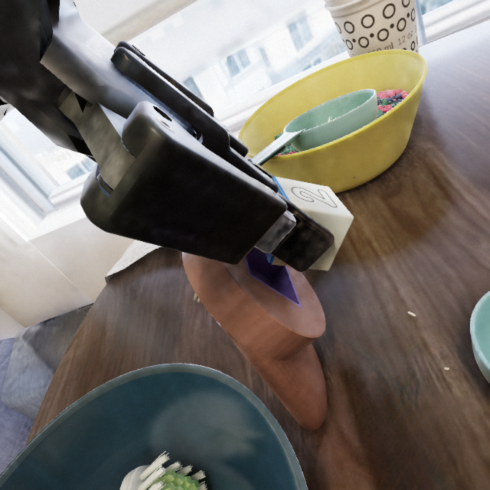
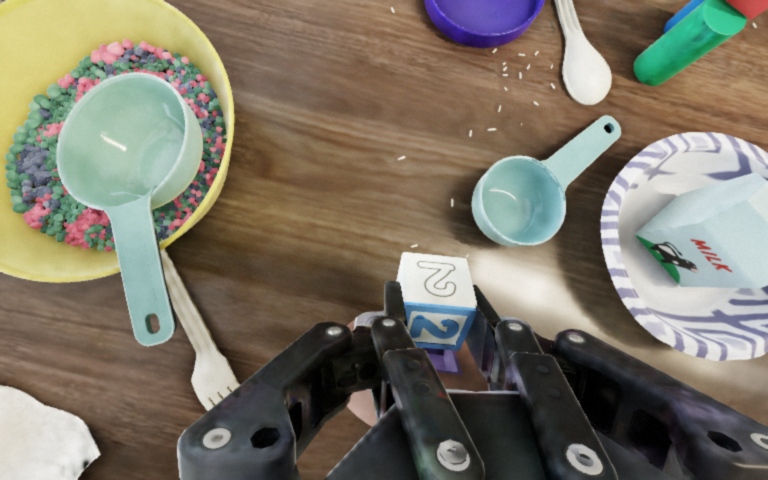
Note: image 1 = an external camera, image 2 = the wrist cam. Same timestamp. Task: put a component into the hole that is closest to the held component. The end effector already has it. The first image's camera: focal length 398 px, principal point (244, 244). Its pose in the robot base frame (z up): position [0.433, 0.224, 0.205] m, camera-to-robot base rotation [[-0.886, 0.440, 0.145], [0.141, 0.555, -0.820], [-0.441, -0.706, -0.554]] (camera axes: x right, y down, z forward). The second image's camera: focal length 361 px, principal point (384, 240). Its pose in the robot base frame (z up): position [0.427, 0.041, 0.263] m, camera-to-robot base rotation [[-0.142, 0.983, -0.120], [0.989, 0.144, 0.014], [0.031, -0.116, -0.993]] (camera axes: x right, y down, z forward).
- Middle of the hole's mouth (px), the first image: (269, 269)
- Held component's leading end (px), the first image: (290, 249)
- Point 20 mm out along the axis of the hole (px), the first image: (297, 242)
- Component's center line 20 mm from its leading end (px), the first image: (304, 214)
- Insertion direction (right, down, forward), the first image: [-0.66, 0.67, 0.34]
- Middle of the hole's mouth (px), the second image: (420, 347)
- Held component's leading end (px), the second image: (424, 320)
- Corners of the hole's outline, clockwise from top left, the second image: (388, 327), (447, 335), (458, 372), (388, 362)
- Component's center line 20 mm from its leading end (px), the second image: (433, 293)
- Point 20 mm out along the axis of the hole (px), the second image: (427, 311)
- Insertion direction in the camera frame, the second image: [-0.14, 0.96, 0.25]
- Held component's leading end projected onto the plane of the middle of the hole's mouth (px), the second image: (419, 347)
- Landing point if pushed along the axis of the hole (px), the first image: (269, 269)
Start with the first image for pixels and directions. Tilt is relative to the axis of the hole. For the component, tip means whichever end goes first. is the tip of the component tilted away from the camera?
yes
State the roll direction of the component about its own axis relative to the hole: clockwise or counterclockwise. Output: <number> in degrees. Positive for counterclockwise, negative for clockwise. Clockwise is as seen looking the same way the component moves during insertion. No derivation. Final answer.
4
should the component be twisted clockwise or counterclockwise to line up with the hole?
clockwise
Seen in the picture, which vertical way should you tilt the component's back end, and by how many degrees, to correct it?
Down, 21°
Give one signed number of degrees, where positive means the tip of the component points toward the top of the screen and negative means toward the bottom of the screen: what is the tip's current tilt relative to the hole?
-21
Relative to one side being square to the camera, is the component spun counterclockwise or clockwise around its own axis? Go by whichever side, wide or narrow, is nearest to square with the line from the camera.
Counterclockwise
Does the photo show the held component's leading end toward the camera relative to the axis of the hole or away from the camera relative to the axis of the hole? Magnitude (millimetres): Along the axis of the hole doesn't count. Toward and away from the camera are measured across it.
0.4 mm away
